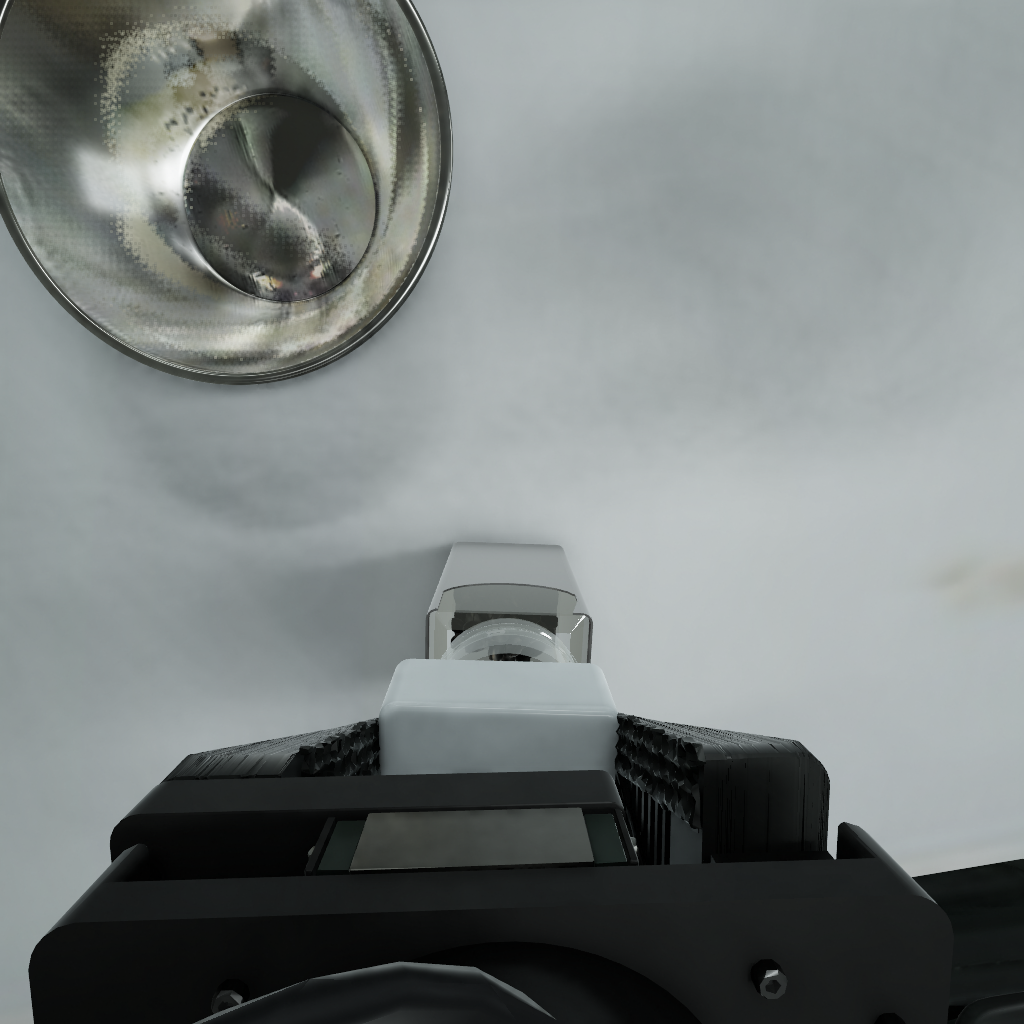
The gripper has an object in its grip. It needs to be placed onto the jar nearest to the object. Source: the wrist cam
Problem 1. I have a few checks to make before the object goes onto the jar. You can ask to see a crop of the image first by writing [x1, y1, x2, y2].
[370, 580, 740, 950]
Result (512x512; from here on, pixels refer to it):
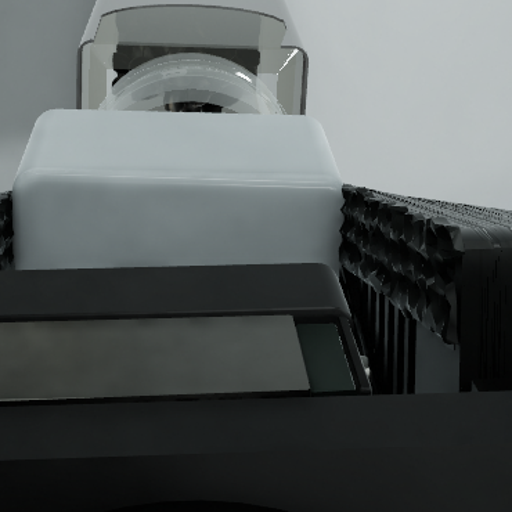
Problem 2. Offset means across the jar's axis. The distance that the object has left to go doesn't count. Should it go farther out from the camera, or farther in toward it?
Farther in toward the camera, 0.7 mm.
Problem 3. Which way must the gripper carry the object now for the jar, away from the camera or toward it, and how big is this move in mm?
Toward the camera, 0.7 mm.
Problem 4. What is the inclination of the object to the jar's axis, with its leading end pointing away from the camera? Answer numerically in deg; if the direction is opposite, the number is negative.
-2
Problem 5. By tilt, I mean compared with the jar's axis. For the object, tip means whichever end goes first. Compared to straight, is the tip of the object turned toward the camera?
Yes
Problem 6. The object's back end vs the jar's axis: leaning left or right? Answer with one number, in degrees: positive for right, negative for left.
+1
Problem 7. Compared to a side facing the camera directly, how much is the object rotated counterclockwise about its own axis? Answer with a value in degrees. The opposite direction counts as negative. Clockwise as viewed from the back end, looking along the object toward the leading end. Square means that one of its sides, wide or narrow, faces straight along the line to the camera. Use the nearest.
-1
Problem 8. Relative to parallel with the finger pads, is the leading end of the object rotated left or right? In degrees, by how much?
1 deg right
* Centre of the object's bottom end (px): [176, 240]
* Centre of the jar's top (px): [189, 193]
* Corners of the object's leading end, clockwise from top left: [34, 107], [325, 115], [306, 363], [35, 358]
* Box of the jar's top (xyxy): [79, 90, 298, 292]
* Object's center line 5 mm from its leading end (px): [175, 255]
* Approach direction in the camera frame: [-0.01, -0.18, 0.98]
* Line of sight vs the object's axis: 35 deg
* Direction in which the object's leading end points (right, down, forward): [-0.02, -0.21, 0.98]
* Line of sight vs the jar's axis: 30 deg
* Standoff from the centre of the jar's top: 17.3 mm
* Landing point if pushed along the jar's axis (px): [177, 196]
